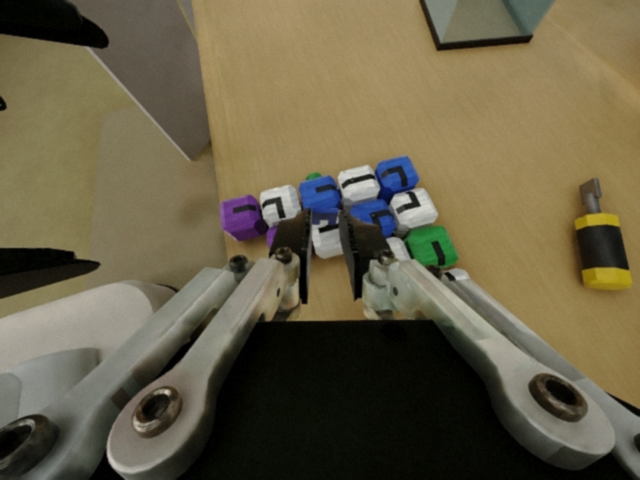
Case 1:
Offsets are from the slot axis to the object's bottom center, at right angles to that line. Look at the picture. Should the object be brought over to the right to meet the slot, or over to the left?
right

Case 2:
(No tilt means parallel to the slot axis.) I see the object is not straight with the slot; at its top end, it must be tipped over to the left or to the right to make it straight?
It must be tipped to the left.

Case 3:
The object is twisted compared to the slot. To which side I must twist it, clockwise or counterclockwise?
Counterclockwise
